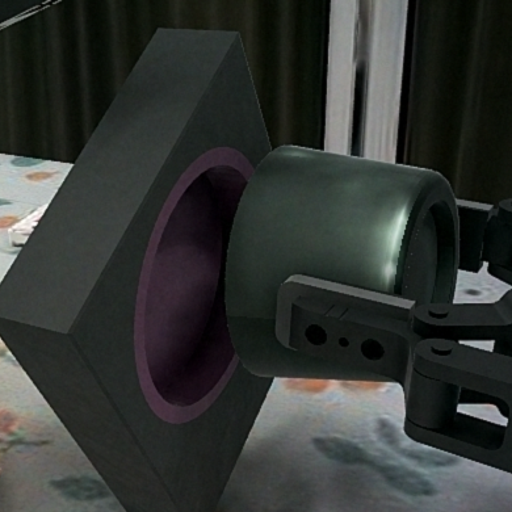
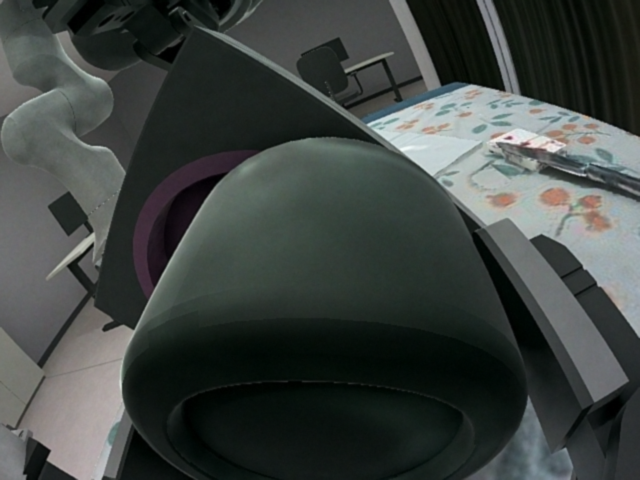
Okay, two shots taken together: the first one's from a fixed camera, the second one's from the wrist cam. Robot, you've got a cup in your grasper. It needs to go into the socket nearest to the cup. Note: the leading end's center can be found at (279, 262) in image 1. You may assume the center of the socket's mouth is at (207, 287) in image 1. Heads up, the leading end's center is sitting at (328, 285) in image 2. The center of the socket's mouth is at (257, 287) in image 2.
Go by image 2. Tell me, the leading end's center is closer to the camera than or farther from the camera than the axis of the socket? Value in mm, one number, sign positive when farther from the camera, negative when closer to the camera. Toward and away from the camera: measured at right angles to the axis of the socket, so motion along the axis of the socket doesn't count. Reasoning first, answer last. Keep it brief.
Image 2: leading end at (328, 285), socket at (257, 287)
Image 1: leading end at (279, 262), socket at (207, 287)
Let g be the gap along the axis, d the offset away from image 2's camera, and s the offset to the right in image 2
s ≈ 20.5 mm
In image 2 it looks -4.9 mm out along the axis: 0.65 g + 0.75 d - 0.11 s = -4.9
In image 1 it looks 21.6 mm out along the axis: 0.91 g - 0.04 d + 0.42 s = 21.6
Solving: g = 13.6 mm, d = -15.3 mm
Answer: -15.3
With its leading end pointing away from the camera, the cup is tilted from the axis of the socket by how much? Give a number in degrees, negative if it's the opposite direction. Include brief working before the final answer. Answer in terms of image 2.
Leading end at (328, 285)
50 mm back along its center line: (319, 469)
If it were straight, that would be at (334, 475)
The difference has a component of 5.7 px closer to the camera
At about 2.02 px/mm, that's 5.7 / 2.02 = 2.8 mm
Its back end leans asin(2.8 / 50) = 3° that way, so its leading end points farther from the camera
Answer: +3
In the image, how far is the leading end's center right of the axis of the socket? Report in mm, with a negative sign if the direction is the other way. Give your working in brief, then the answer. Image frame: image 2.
Leading end at (328, 285), socket at (257, 287)
Gap along the axis ≈ 13.6 mm
Pushed straight in, it lands at (327, 257)
Its miss has a component of 65.3 px right
Scale that way ≈ 3.19 px/mm
Offset = 65.3 / 3.19 = 20.5 mm
Answer: +20.5
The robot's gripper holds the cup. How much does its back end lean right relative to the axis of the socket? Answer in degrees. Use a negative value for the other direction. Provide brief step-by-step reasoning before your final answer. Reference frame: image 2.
Leading end at (328, 285)
50 mm back along its center line: (319, 469)
If it were straight, that would be at (334, 475)
The difference has a component of 17.3 px left
At about 6.32 px/mm, that's 17.3 / 6.32 = 2.7 mm
Its back end leans asin(2.7 / 50) = 3° that way, so its leading end points right
Answer: -3
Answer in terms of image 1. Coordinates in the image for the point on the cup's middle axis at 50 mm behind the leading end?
(431, 278)
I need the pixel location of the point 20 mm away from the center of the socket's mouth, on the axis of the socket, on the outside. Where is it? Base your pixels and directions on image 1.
(264, 299)
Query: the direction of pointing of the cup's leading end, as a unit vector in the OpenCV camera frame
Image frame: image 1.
[-0.80, -0.13, 0.58]
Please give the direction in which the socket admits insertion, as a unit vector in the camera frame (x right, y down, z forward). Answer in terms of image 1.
[-0.82, -0.20, 0.54]
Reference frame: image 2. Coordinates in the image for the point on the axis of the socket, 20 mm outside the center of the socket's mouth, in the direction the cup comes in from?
(247, 332)
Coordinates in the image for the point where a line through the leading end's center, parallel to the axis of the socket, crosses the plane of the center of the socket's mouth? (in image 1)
(242, 255)
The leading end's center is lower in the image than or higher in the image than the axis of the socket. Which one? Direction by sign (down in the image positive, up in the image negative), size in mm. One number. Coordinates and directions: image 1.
-12.6
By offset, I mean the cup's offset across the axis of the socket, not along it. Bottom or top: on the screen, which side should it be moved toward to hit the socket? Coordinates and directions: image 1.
bottom
